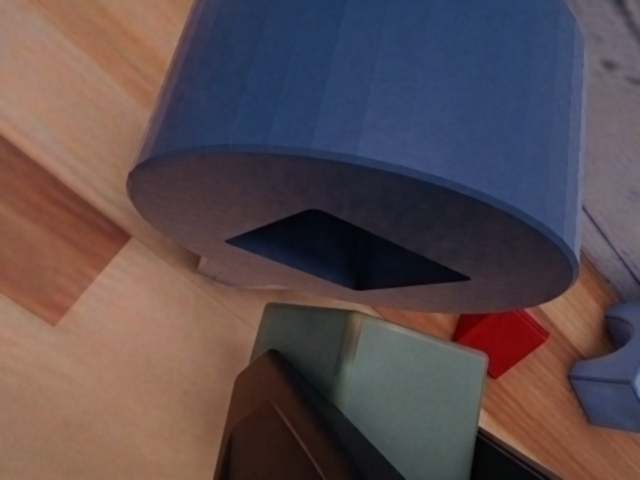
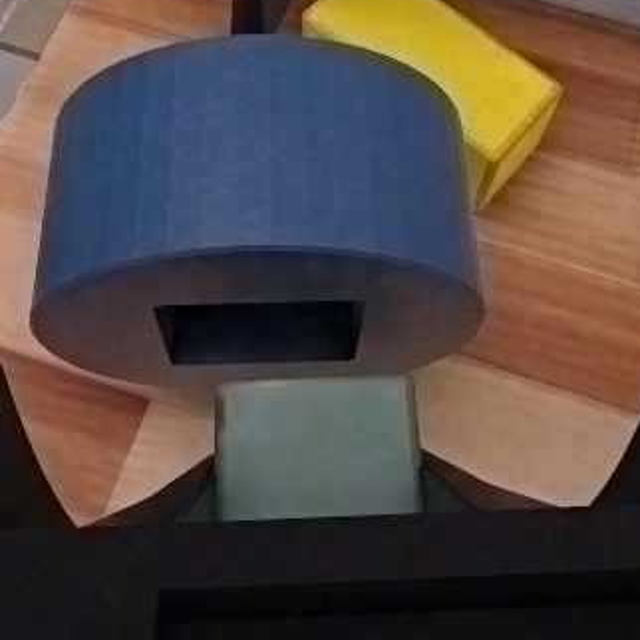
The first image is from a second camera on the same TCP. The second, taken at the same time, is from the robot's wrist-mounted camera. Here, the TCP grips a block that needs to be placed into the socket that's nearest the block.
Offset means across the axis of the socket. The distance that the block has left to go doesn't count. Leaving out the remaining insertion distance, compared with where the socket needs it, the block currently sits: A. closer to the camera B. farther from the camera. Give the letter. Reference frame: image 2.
A
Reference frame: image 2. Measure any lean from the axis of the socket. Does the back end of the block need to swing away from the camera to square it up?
No
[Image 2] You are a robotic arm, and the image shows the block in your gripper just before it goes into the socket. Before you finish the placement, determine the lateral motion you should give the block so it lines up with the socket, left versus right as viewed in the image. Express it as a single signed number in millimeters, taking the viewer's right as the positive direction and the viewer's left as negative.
-8.1 mm
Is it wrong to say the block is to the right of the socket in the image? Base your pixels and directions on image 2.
No
